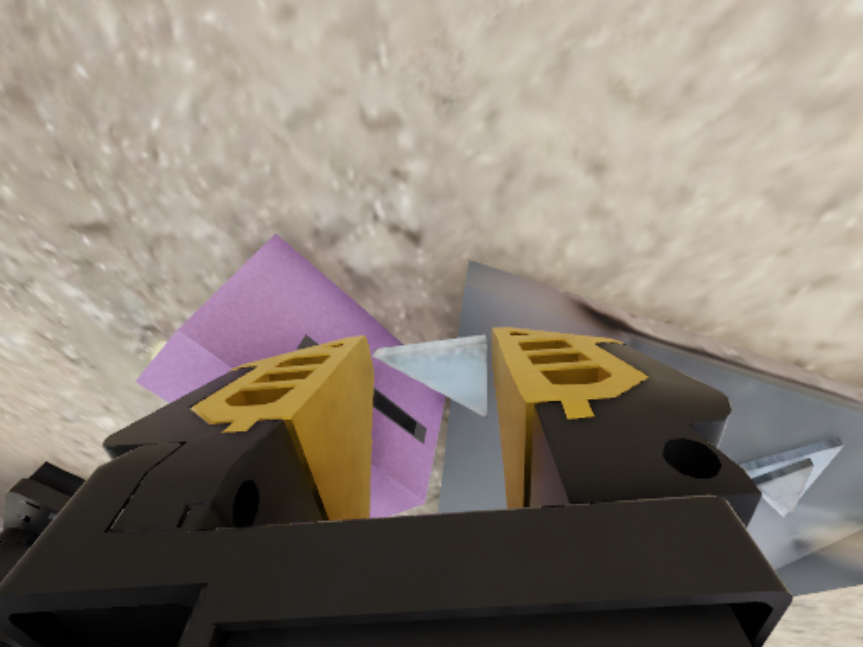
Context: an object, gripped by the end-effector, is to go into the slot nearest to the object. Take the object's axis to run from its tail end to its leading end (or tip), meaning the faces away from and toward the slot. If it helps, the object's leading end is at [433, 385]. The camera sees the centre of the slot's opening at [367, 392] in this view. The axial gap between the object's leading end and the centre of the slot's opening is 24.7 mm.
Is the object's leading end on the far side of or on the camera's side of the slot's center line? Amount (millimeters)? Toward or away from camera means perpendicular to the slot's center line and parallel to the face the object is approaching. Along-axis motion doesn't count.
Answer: Far side, 0.8 mm

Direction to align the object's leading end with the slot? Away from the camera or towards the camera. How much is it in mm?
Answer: Towards, 0.8 mm

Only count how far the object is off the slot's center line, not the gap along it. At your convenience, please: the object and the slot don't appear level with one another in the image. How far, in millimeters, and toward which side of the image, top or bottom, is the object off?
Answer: Toward the bottom, 8.9 mm

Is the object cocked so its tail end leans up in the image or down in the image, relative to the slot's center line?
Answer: Up

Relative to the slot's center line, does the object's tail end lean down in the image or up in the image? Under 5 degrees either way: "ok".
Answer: Up

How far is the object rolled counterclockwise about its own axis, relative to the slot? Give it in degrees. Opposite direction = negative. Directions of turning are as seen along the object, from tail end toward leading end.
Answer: 7

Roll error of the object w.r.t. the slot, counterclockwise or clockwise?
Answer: Counterclockwise

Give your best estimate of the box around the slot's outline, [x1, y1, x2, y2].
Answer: [310, 345, 417, 435]

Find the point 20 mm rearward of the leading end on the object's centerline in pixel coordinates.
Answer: [476, 346]

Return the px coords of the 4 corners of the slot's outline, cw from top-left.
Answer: [317, 345], [417, 422], [413, 435], [310, 357]

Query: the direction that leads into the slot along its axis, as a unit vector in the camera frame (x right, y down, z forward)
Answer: [-0.70, 0.47, 0.53]

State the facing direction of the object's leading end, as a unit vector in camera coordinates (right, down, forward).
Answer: [-0.61, 0.63, 0.48]

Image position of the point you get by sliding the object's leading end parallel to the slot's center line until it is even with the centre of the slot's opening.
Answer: [382, 414]

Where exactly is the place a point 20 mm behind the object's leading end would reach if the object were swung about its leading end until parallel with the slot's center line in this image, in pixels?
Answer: [482, 357]
